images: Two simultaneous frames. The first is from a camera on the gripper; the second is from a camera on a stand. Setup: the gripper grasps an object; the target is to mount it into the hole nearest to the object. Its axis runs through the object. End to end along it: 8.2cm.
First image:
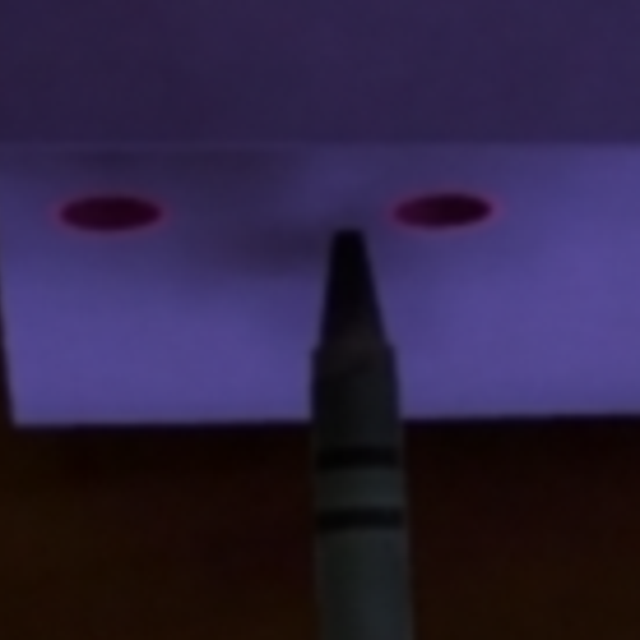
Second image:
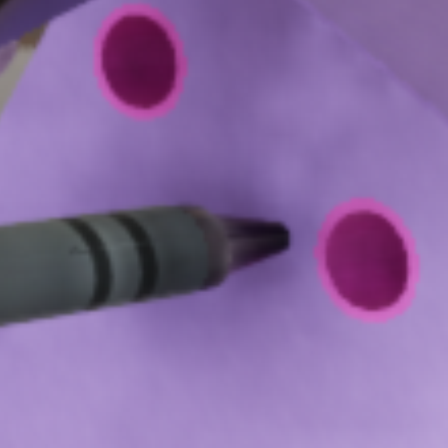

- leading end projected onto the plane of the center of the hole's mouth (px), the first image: [347, 226]
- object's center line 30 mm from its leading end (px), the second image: [51, 272]
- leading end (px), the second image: [282, 236]
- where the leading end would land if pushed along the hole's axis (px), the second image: [283, 236]
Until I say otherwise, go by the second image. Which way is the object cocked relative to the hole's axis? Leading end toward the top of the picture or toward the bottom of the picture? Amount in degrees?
up, 1°
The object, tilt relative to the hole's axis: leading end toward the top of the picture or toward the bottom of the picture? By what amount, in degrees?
up, 1°
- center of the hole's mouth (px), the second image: [366, 261]
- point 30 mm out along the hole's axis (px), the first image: [465, 527]
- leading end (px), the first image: [347, 228]
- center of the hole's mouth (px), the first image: [443, 211]
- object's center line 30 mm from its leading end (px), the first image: [362, 542]
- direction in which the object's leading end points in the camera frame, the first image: [-0.05, -0.96, 0.27]
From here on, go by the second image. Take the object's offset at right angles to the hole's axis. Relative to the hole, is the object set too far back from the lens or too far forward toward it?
Too far back from the lens, 9 mm.
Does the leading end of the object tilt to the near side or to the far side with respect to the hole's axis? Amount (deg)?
near side, 1°
